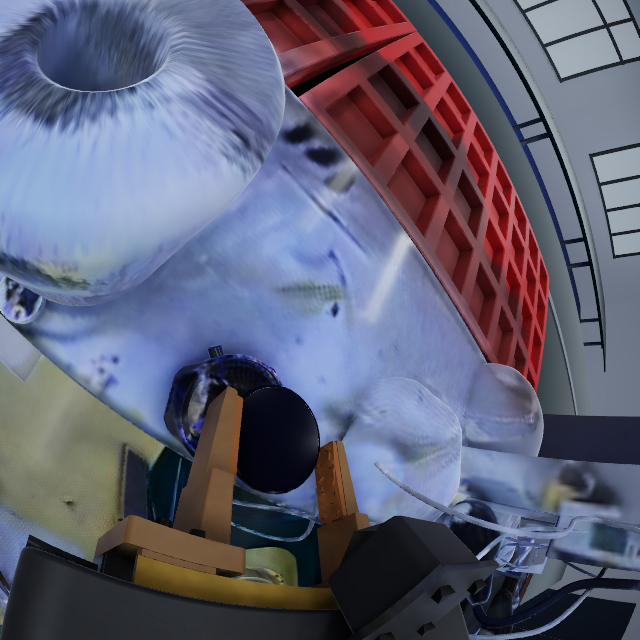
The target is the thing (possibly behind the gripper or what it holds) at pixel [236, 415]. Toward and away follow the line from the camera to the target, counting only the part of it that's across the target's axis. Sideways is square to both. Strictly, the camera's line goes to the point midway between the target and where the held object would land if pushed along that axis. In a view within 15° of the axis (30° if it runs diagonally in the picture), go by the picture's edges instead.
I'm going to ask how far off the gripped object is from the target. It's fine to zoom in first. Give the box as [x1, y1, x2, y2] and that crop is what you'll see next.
[160, 280, 410, 530]
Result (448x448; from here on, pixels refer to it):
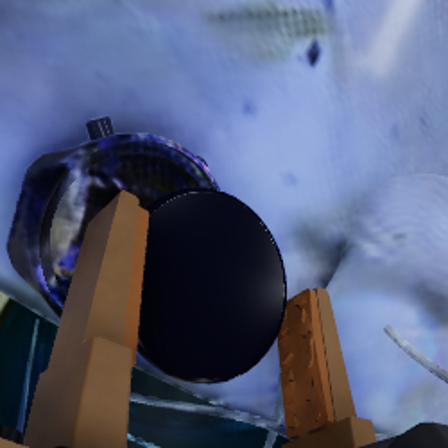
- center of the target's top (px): (136, 242)
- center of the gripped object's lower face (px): (204, 285)
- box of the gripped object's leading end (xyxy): [113, 188, 280, 383]
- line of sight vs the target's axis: 26°
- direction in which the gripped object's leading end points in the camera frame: [-0.65, 0.33, 0.68]
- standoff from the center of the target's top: 8 mm
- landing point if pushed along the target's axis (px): (187, 277)
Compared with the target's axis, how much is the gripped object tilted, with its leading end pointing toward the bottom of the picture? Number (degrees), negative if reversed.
16
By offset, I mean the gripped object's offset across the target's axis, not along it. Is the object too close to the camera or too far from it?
Too far
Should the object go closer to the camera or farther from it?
Closer
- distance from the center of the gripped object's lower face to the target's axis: 16 mm
